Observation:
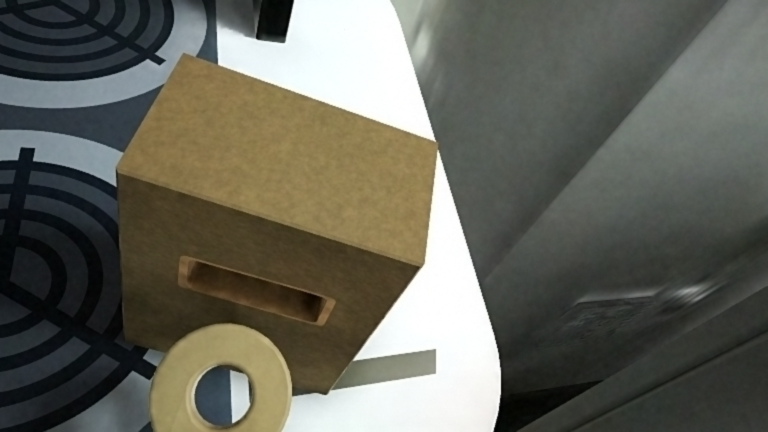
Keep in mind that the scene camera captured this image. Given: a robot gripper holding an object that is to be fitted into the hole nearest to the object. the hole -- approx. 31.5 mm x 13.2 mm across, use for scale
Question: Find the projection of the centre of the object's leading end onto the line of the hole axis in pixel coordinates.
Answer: x=245, y=324

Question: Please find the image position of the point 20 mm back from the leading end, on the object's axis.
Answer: x=214, y=419

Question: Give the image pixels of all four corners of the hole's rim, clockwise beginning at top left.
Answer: x=189, y=257, x=329, y=298, x=315, y=323, x=185, y=286

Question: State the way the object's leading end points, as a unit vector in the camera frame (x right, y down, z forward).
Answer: [0.24, -0.93, 0.29]

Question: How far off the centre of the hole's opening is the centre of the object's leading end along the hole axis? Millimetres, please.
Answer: 8.1 mm

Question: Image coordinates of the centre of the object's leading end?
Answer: x=243, y=326

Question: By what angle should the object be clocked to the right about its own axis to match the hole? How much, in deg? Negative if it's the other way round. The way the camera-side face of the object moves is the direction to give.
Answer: 1

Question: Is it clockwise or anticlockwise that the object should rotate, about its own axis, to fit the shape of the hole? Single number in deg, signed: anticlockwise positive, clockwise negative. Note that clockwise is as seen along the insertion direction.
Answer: -1

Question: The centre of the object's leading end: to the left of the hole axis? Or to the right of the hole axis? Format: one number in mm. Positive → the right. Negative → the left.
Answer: -0.4

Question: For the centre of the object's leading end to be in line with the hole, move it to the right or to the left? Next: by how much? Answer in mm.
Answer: right, 0.4 mm

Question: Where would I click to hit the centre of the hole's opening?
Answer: x=255, y=292

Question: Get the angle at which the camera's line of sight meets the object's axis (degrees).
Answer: 87°

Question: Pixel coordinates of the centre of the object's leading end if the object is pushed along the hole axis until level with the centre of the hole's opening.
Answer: x=253, y=295

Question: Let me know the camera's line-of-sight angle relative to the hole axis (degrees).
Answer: 61°

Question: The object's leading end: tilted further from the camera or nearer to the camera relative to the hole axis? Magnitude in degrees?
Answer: nearer, 22°
